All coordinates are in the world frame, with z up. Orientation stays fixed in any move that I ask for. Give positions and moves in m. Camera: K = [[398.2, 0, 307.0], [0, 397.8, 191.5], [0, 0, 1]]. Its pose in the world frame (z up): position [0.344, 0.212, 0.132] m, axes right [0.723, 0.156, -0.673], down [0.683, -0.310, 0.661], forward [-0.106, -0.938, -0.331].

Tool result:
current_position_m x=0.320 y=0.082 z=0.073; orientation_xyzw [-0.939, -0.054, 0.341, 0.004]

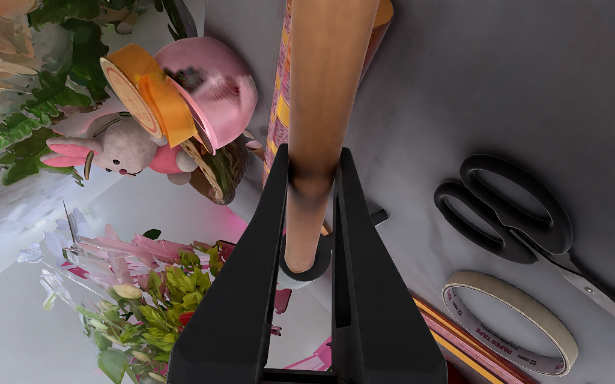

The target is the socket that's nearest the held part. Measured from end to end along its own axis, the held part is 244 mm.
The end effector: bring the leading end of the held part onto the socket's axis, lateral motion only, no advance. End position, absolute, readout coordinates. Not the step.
x=0.320 y=0.082 z=0.068
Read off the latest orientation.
[-0.939, -0.054, 0.341, 0.004]
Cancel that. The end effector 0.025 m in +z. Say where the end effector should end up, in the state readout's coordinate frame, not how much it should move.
x=0.320 y=0.082 z=0.098
